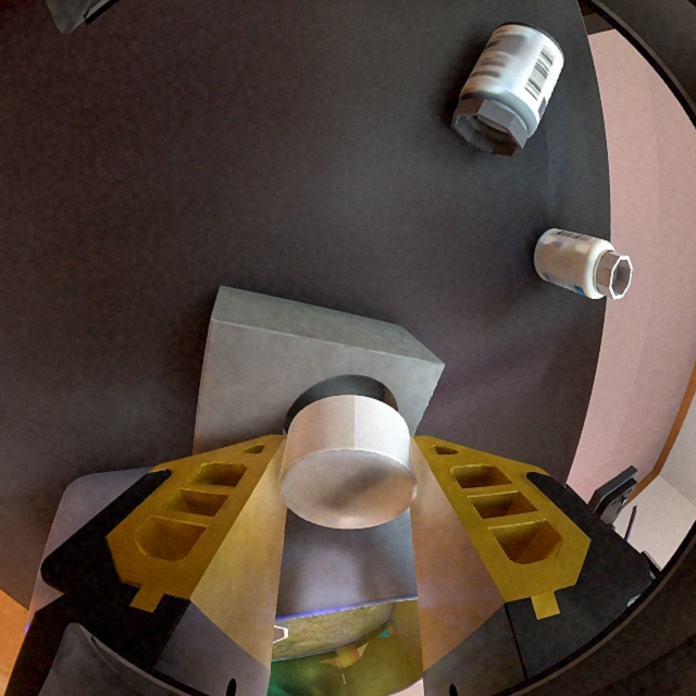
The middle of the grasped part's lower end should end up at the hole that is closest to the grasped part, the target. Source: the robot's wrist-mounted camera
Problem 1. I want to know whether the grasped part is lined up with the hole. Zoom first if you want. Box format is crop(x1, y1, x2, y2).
crop(240, 360, 430, 550)
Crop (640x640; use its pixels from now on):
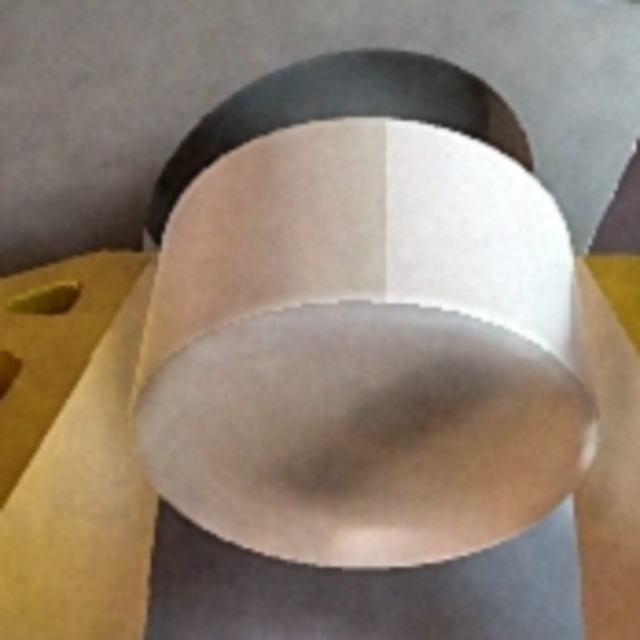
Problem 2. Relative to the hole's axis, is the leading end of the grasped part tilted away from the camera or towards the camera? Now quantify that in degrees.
1° towards
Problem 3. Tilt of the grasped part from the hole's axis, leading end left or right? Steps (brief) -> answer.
Leading end at (366, 271)
10 mm back along its center line: (365, 361)
If it were straight, that would be at (401, 348)
The difference has a component of 38.5 px left
At about 12.74 px/mm, that's 38.5 / 12.74 = 3.0 mm
Its rear end leans asin(3.0 / 10) = 17° that way, so its leading end points right
Answer: Right
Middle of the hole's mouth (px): (346, 227)
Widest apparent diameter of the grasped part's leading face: 408 px
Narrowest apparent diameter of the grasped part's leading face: 279 px
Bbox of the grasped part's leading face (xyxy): [162, 115, 570, 394]
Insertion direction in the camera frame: [-0.27, -0.40, 0.88]
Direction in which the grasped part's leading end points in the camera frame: [0.01, -0.51, 0.86]
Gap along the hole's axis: 7.2 mm
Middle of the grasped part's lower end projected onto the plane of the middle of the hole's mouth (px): (344, 223)
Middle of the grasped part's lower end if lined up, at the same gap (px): (368, 275)
